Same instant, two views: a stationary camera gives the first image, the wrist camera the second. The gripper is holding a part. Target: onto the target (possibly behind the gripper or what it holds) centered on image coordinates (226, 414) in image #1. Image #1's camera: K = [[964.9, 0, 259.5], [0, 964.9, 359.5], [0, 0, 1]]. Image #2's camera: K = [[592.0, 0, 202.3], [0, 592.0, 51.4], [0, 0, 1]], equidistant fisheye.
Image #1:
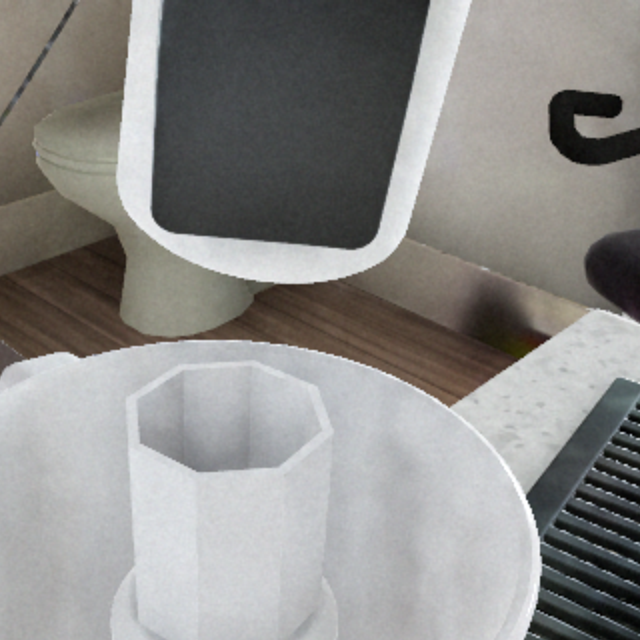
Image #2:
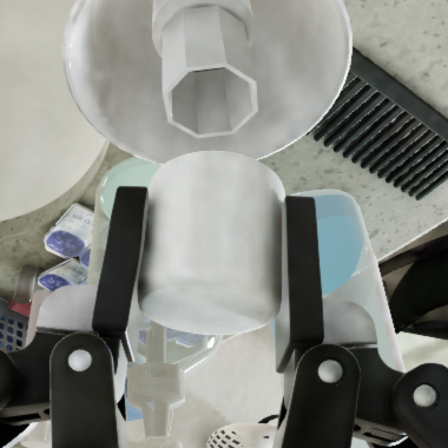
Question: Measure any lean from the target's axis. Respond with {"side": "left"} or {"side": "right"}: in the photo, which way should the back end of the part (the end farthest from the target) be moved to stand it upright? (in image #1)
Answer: {"side": "left"}

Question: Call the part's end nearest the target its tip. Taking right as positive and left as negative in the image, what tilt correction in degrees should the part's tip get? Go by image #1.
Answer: 7°

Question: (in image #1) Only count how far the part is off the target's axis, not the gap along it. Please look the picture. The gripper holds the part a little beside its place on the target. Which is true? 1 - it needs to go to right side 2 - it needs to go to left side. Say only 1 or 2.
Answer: 2

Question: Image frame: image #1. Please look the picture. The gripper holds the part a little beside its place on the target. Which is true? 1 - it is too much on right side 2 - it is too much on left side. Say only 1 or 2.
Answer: 1

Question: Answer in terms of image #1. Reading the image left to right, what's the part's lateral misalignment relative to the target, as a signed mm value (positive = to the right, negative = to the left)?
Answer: +4 mm

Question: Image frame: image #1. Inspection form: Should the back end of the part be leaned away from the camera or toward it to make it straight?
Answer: The back end should be leaned 7° away from the camera.

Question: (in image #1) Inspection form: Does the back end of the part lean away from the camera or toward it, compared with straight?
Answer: The back end leans 7° toward the camera.
